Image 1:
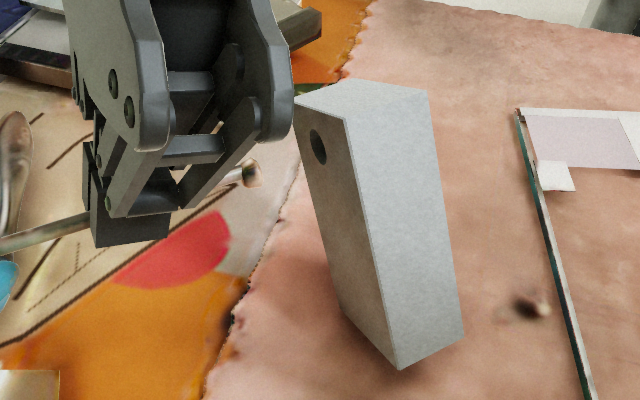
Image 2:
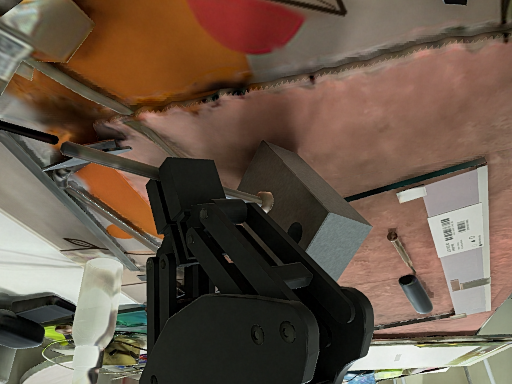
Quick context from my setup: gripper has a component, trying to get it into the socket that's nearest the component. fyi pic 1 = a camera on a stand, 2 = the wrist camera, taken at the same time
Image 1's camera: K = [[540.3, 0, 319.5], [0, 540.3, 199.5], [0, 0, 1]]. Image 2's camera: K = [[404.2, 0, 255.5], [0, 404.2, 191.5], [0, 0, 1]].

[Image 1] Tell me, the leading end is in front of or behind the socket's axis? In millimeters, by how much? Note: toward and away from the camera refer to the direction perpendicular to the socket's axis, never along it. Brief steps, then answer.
Image 1: leading end at (258, 170), socket at (317, 147)
Image 2: leading end at (268, 203), socket at (294, 234)
Let g be the gap along the axis, d the offset away from image 1's camera, and s the offset downward in image 1
s ≈ 0.7 mm
In image 1 it looks 18.4 mm out along the axis: 0.95 g + 0.32 d = 18.4
In image 2 it looks -8.9 mm across the axis (down is positive): -0.99 d - 0.12 s = -8.9
Solving: g = 16.4 mm, d = 8.9 mm
Answer: Behind, 8.9 mm
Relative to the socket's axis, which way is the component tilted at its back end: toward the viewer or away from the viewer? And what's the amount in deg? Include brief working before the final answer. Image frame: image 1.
If it were straight, the component would be seen about 78° from end-on
It's seen about 77° from end-on
Its back end leans 78 - 77 = 1° toward the viewer, so its leading end points away from the viewer
Answer: Toward, 1 deg
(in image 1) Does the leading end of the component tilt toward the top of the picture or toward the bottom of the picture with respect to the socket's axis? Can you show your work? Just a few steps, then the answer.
Leading end at (258, 170)
50 mm back along its center line: (80, 227)
If it were straight, that would be at (82, 233)
The difference has a component of 6.3 px toward the top of the picture
At about 3.84 px/mm, that's 6.3 / 3.84 = 1.6 mm
Its back end leans asin(1.6 / 50) = 2° that way, so its leading end points toward the bottom of the picture
Answer: Down
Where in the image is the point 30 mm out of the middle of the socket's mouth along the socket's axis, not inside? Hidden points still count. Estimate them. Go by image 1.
(217, 182)
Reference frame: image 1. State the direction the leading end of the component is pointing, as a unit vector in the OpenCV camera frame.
[0.90, -0.31, 0.32]
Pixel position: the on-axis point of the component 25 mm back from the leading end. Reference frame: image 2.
(213, 188)
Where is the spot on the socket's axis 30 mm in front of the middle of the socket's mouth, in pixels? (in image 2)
(232, 216)
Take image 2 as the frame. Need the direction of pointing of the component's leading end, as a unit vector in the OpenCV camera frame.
[0.83, 0.25, 0.51]
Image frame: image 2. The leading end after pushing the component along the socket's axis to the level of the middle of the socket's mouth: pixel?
(300, 214)
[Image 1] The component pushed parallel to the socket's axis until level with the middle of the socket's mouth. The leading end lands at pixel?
(309, 152)
